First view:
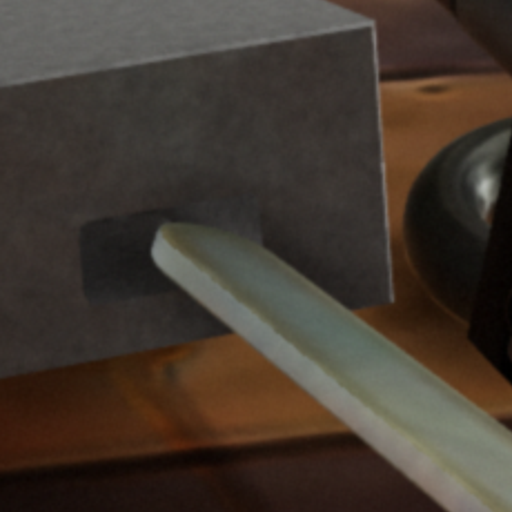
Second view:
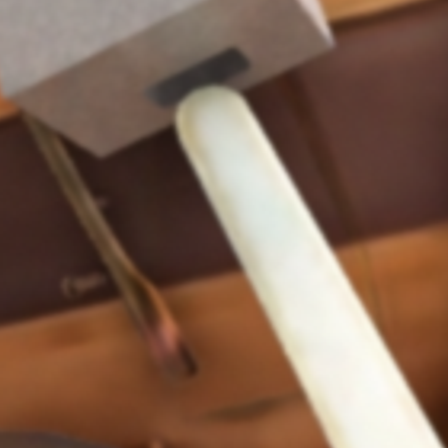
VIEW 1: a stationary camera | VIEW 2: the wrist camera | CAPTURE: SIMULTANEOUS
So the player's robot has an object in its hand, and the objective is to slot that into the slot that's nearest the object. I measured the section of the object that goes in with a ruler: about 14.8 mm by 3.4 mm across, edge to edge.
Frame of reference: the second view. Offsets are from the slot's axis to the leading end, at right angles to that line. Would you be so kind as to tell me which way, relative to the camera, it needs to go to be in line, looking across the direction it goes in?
Away from the camera
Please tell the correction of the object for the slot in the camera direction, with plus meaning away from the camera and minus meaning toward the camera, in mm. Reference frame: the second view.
+2.2 mm
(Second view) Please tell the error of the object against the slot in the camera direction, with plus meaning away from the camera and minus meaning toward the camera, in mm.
-2.2 mm
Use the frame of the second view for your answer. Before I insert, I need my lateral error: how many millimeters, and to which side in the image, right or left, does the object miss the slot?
0.7 mm, left
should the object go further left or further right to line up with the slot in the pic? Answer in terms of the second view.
further right
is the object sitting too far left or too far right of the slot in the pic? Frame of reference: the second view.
too far left
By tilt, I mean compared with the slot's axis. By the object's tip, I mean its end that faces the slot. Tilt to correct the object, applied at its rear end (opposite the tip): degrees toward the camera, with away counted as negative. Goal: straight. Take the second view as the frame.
8.5°
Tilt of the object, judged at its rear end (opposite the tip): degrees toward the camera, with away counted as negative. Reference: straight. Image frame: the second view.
-8.5°
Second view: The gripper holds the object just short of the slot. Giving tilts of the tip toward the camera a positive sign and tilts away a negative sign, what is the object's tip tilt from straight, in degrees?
+8.5°
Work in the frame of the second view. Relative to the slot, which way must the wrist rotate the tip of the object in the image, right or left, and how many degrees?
Right, 11.0 degrees
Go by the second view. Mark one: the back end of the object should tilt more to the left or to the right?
left
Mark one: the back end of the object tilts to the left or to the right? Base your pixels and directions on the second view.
right
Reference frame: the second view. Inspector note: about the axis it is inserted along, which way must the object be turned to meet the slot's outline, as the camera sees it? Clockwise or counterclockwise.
counterclockwise
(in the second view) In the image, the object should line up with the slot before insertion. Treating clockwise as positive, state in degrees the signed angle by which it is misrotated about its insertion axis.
+18.8°
